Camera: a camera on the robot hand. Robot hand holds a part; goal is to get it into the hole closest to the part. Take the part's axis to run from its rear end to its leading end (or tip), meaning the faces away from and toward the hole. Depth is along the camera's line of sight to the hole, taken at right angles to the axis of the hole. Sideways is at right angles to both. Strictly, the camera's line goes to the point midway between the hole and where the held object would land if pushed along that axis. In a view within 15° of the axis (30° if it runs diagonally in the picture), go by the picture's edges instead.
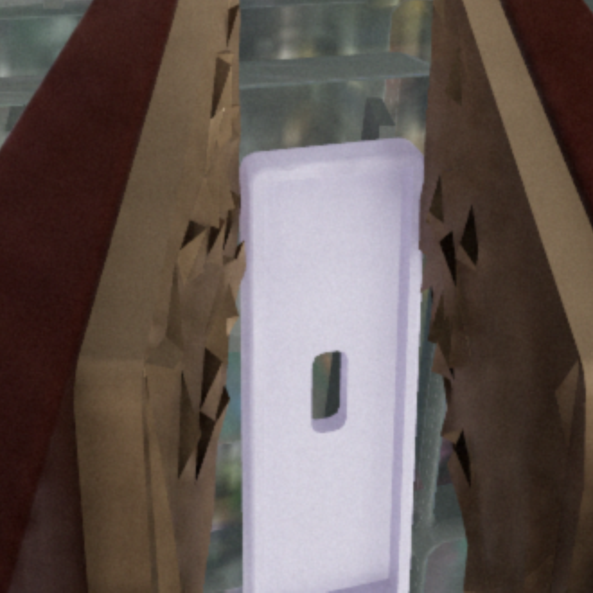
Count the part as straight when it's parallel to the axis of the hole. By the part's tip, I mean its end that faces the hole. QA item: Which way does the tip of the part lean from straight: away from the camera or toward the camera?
The tip leans 4.7° away from the camera.
